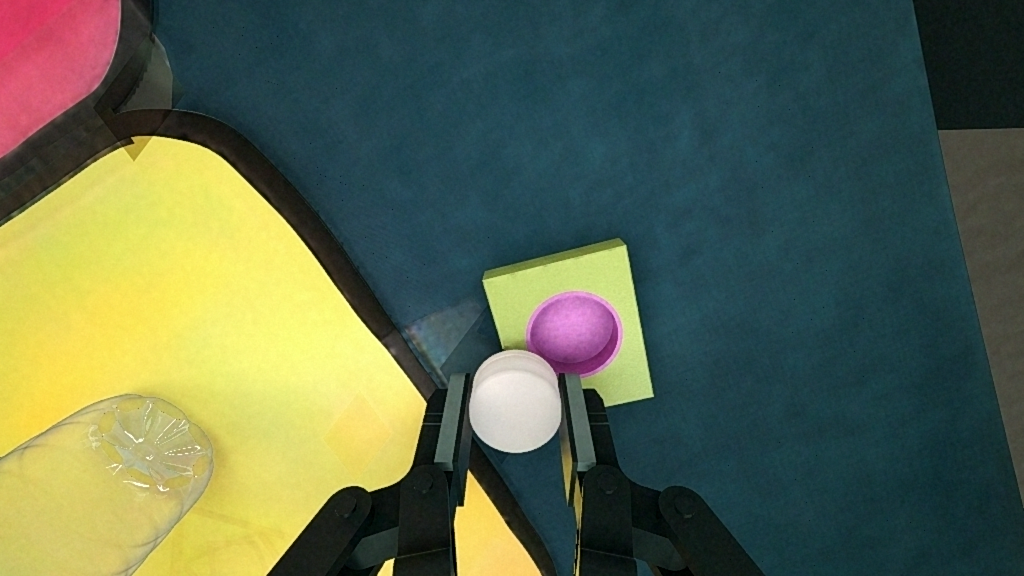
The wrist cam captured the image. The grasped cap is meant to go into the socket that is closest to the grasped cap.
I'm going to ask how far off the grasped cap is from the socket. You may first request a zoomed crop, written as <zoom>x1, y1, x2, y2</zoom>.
<zoom>360, 250, 680, 570</zoom>
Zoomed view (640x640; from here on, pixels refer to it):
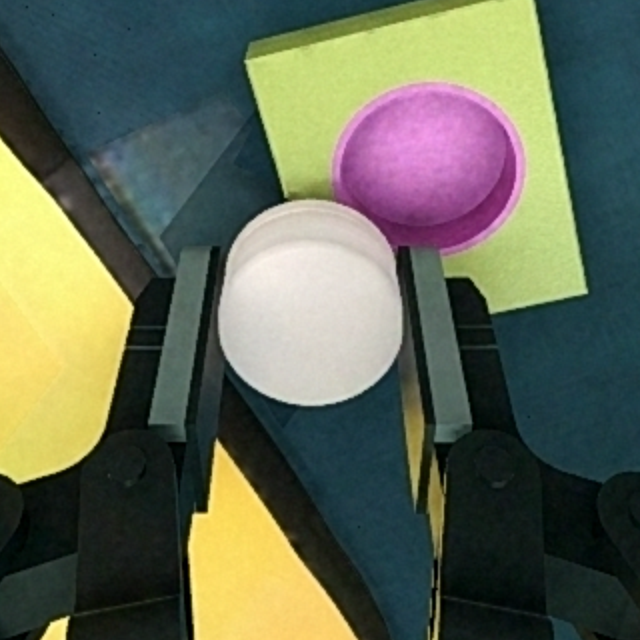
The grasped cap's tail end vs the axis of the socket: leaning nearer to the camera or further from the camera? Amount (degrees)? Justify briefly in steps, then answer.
If it were straight, the grasped cap would be seen about 32° from end-on
It's seen about 29° from end-on
Its tail end leans 32 - 29 = 3° nearer to the camera, so its leading end points further from the camera
Final answer: 3° nearer
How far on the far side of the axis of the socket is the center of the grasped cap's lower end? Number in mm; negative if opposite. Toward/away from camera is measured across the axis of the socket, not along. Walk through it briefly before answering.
Leading end at (311, 278), socket at (428, 173)
Gap along the axis ≈ 14.0 mm
Pushed straight in, it lands at (311, 240)
Its miss has a component of 54.7 px further from the camera
Scale that way ≈ 4.5 px/mm
Offset = 54.7 / 4.5 = 12.2 mm
Final answer: +12.2
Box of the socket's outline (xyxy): [340, 90, 516, 250]
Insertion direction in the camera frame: [0.02, -0.32, 0.95]
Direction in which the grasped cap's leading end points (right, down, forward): [0.01, -0.28, 0.96]
